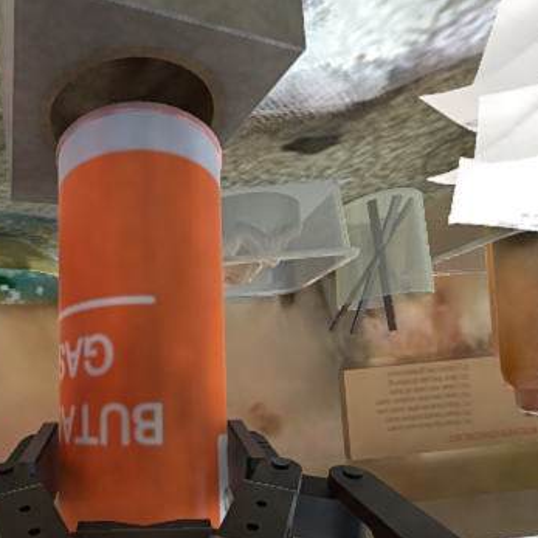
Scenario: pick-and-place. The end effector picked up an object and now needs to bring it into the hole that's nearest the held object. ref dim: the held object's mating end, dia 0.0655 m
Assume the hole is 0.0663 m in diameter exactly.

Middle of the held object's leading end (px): (139, 165)
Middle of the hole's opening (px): (132, 126)
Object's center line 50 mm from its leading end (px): (141, 286)
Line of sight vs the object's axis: 56 degrees
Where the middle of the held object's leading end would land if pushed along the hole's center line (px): (135, 121)
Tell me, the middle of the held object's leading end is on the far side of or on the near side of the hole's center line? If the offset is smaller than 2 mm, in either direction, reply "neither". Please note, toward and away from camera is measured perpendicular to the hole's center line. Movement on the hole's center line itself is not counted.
Near side
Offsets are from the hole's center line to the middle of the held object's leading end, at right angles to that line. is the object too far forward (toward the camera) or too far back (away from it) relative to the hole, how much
too far forward, 2.8 mm
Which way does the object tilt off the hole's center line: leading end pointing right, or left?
Right
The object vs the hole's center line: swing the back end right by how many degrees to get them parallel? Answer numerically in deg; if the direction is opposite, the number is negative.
4
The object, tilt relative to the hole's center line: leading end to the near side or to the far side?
Far side
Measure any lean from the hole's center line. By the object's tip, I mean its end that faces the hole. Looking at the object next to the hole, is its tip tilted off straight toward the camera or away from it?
Its tip is tilted off away from the camera.
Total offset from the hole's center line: 3.0 mm
